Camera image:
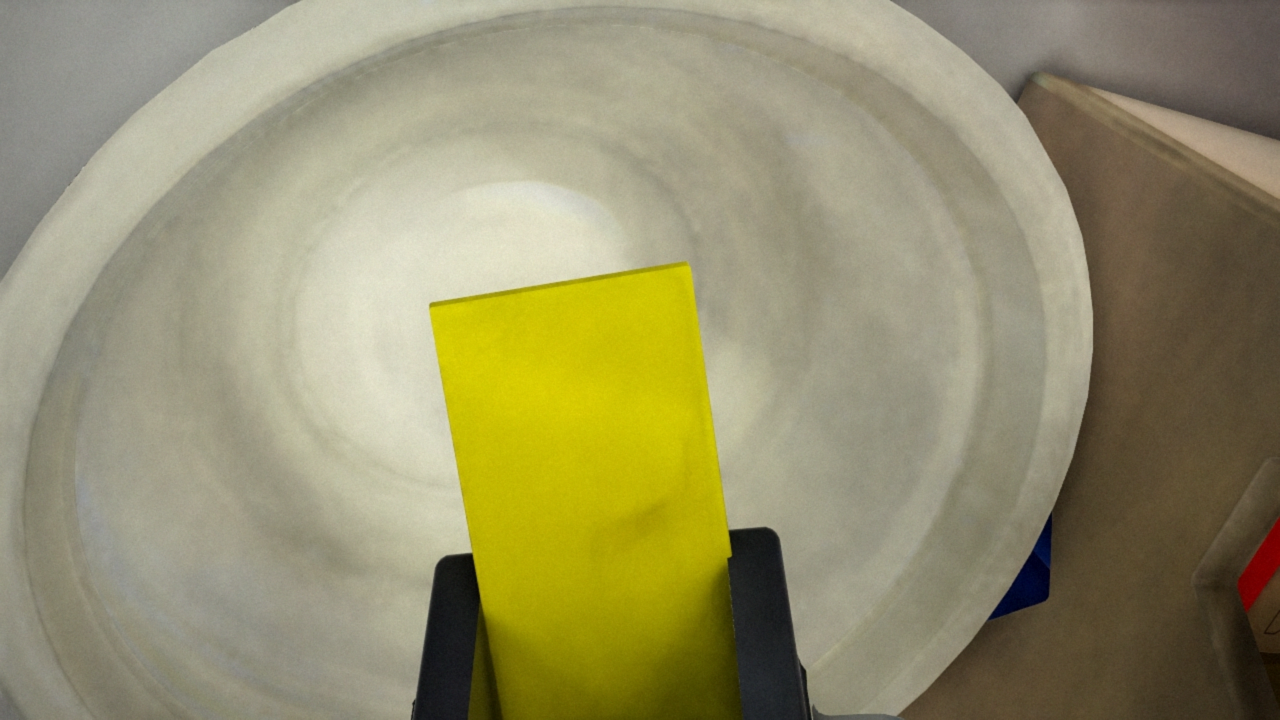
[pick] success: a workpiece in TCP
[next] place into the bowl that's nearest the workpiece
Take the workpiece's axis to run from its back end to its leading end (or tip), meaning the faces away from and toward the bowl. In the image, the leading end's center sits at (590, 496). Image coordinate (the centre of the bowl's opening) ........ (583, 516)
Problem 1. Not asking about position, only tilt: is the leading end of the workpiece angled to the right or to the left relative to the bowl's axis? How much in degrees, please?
6° right
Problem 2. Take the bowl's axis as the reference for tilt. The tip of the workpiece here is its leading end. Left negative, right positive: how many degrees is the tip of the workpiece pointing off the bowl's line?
6°
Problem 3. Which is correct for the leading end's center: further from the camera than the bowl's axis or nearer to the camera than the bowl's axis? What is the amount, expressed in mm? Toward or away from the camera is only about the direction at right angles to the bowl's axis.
12.3 mm nearer
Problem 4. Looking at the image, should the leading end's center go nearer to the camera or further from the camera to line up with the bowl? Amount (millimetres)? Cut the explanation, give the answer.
12.3 mm further
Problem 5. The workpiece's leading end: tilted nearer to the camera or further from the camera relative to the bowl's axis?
further
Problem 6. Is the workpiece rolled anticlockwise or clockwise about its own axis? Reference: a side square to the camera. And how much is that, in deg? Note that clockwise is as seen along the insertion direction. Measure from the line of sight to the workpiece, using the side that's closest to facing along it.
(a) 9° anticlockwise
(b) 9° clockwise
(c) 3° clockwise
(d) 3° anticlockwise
c
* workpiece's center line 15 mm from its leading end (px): (607, 573)
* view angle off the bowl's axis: 41°
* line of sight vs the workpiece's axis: 36°
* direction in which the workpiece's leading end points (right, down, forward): [-0.16, -0.49, 0.86]
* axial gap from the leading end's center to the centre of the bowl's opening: 11.4 mm
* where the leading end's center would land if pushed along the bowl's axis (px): (568, 444)
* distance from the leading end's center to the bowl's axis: 12.4 mm
